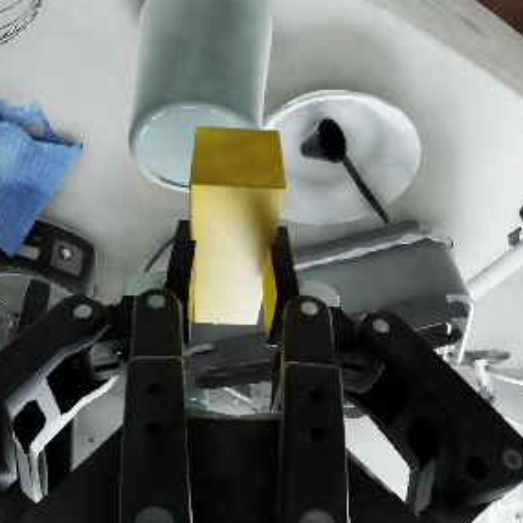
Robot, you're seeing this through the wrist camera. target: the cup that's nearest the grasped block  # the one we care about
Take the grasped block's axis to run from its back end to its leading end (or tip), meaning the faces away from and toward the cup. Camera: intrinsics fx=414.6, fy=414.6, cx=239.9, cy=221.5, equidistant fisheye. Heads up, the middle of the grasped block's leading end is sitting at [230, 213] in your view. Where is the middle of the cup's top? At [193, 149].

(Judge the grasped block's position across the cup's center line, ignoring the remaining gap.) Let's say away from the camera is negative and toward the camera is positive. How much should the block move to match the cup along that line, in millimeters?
+2.9 mm
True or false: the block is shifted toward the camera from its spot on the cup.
False
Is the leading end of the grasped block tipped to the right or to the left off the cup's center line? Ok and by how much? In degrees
right, 1°
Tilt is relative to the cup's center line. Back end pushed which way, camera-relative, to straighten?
Away from the camera.
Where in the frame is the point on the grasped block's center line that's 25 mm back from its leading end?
[230, 266]
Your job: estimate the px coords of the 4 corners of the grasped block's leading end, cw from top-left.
[195, 124], [279, 129], [254, 273], [196, 271]
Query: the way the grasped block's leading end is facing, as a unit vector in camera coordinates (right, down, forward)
[-0.01, -0.75, 0.66]
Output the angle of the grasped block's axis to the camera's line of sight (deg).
48°
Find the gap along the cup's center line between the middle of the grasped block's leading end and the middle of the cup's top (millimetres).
32.3 mm
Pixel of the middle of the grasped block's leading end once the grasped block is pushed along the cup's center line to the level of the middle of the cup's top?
[230, 156]
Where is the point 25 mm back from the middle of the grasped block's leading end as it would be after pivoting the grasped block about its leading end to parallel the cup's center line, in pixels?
[230, 268]
